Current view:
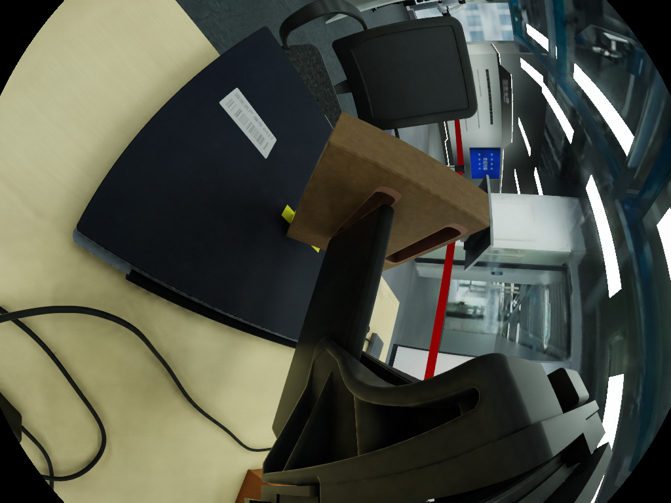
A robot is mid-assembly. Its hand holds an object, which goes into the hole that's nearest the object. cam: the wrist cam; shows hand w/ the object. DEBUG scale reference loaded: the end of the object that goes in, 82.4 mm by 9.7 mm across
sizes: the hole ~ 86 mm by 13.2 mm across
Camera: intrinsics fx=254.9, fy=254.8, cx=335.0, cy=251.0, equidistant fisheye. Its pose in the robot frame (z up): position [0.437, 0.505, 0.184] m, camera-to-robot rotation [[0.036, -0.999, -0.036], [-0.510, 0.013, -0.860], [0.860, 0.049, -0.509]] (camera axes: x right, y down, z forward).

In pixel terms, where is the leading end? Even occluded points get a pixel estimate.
[357, 225]
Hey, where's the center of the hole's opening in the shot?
[357, 222]
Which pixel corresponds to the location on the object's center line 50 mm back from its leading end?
[338, 293]
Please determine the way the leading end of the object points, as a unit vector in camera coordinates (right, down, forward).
[0.27, -0.90, 0.35]
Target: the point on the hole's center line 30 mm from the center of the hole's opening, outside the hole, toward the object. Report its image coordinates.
[347, 262]
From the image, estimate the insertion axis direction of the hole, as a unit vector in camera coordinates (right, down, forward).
[0.26, -0.90, 0.34]
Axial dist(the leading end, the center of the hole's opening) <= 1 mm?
Yes
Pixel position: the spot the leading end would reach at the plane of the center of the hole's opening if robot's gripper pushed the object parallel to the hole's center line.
[357, 224]
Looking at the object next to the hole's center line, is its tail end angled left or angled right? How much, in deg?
Left, 1.0 degrees
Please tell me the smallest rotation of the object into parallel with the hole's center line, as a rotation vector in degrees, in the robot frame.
[0, 1, 1]
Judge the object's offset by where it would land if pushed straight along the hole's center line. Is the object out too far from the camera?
Yes
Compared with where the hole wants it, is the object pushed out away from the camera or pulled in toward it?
Pushed out
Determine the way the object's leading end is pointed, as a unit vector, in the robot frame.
[0.89, -0.45, 0.01]
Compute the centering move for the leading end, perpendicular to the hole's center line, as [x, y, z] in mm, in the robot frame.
[1.2, 2.5, 1.2]
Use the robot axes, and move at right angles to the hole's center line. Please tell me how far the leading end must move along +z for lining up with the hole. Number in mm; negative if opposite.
1
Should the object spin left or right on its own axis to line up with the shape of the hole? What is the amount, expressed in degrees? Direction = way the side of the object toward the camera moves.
Left, 5.4 degrees
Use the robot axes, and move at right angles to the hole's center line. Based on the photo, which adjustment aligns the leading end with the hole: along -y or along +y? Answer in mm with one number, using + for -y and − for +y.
-2
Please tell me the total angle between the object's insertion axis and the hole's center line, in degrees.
1.1 degrees
